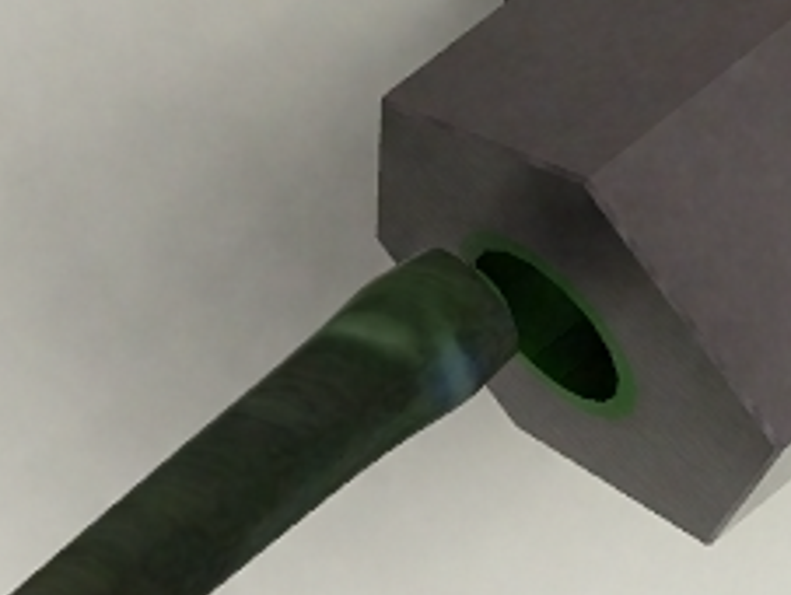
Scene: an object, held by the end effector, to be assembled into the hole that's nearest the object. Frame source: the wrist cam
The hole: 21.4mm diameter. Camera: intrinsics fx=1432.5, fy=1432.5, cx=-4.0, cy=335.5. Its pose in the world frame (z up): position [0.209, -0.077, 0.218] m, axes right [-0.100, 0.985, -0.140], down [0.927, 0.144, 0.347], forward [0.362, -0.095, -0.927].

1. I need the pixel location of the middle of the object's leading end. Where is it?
(480, 290)
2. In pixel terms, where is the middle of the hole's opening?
(543, 326)
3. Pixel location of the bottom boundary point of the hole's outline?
(610, 400)
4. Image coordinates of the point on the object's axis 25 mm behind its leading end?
(310, 427)
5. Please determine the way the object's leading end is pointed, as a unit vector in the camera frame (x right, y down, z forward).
[0.79, -0.61, 0.09]
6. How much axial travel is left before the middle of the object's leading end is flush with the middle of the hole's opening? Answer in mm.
3.7 mm
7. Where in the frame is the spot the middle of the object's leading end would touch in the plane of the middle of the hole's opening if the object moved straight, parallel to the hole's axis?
(505, 270)
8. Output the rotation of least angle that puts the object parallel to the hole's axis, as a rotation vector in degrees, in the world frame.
[0, 0, -1]
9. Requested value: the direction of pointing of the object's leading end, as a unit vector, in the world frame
[-0.61, 0.68, -0.41]
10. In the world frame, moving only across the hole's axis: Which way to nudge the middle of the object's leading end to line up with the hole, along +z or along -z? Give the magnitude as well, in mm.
0.6 mm +z
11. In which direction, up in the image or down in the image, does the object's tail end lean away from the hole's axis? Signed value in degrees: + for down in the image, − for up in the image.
0.7
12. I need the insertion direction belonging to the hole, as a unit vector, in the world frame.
[-0.61, 0.69, -0.40]
